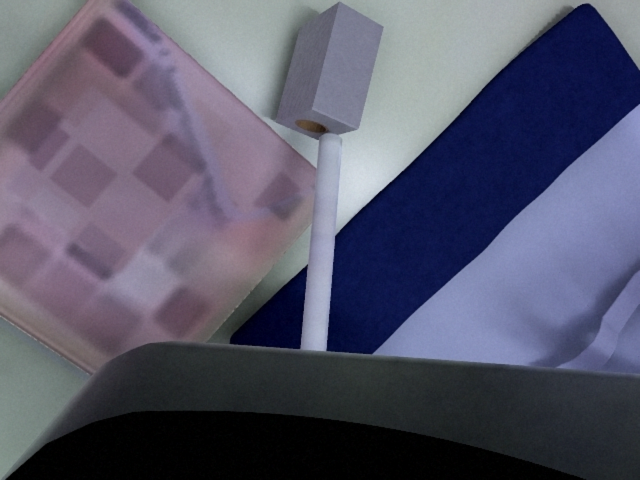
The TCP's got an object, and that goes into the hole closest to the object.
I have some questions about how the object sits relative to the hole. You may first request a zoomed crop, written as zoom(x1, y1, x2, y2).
zoom(260, 90, 380, 210)
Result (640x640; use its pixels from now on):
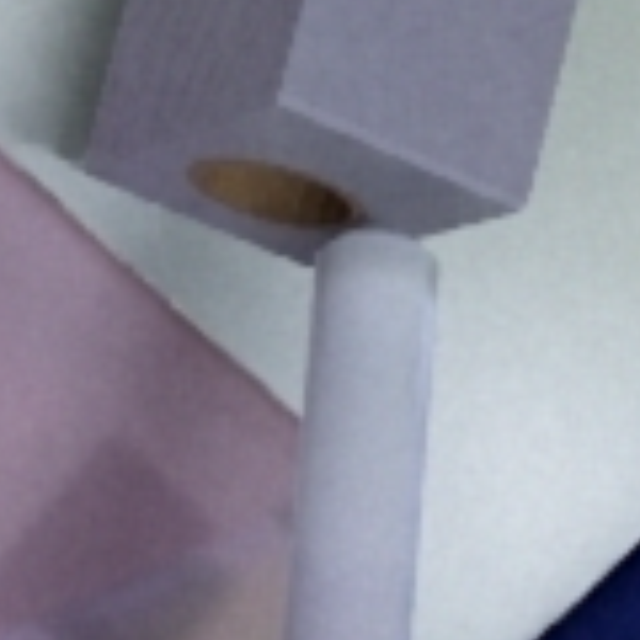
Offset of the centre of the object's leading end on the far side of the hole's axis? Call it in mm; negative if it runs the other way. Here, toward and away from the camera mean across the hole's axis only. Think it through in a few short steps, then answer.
Leading end at (379, 246), hole at (277, 195)
Gap along the axis ≈ 2.8 mm
Pushed straight in, it lands at (390, 201)
Its miss has a component of 23.0 px nearer to the camera
Scale that way ≈ 5.14 px/mm
Offset = 23.0 / 5.14 = 4.5 mm
=> -4.5
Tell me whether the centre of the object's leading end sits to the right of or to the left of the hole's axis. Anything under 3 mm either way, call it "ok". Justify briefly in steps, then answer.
Leading end at (379, 246), hole at (277, 195)
Gap along the axis ≈ 2.8 mm
Pushed straight in, it lands at (390, 201)
Its miss has a component of 111.6 px to the right
Scale that way ≈ 16.81 px/mm
Offset = 111.6 / 16.81 = 6.6 mm
=> Right
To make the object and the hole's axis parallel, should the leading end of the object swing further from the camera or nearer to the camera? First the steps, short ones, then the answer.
If it were straight, the object would be seen about 73° from end-on
It's seen about 65° from end-on
Its tail end leans 73 - 65 = 8° nearer to the camera, so its leading end points further from the camera
=> Nearer
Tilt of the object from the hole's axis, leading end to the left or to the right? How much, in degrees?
Left, 8°
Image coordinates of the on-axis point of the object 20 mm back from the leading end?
(352, 567)
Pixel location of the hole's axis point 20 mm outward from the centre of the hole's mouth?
(196, 512)
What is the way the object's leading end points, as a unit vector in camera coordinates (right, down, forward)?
[0.08, -0.96, 0.25]
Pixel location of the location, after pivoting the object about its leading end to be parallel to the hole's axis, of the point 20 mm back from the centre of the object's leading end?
(298, 571)
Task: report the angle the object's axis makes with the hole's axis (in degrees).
12°
